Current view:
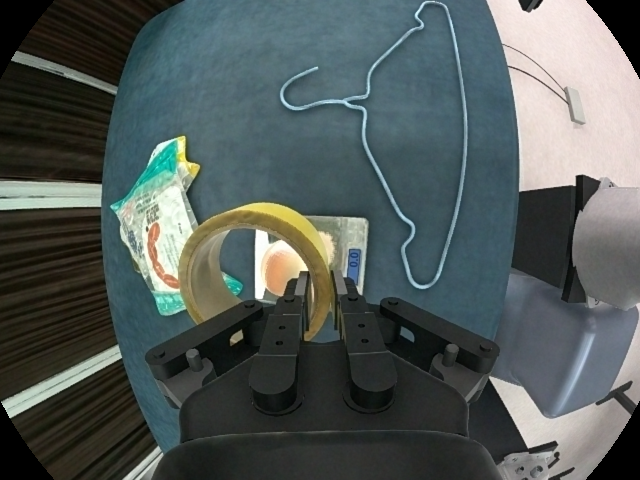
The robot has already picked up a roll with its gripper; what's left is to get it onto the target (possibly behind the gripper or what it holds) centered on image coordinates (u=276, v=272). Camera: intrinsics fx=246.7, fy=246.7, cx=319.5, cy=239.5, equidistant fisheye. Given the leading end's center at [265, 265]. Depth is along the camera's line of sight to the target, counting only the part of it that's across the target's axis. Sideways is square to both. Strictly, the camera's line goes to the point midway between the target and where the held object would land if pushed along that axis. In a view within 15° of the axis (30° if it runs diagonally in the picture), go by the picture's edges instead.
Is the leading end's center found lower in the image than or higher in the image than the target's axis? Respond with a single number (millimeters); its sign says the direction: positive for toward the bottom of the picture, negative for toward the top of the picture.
-9.9
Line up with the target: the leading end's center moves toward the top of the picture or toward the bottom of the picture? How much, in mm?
down, 9.9 mm
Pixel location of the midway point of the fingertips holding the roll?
[321, 289]
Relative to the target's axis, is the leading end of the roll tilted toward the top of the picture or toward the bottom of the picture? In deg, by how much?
up, 12.2°
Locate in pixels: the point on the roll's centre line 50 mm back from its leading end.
[249, 291]
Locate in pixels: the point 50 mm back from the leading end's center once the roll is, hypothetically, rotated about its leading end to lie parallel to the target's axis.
[233, 281]
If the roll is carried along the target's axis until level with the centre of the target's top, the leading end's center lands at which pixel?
[275, 260]
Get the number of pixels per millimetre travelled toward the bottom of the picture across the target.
1.1
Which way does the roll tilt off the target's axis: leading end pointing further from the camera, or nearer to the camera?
further
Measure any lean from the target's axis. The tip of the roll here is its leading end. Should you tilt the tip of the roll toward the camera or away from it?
toward
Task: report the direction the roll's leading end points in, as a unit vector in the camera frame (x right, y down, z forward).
[0.00, -0.23, 0.97]
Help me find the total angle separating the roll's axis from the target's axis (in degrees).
14.2°
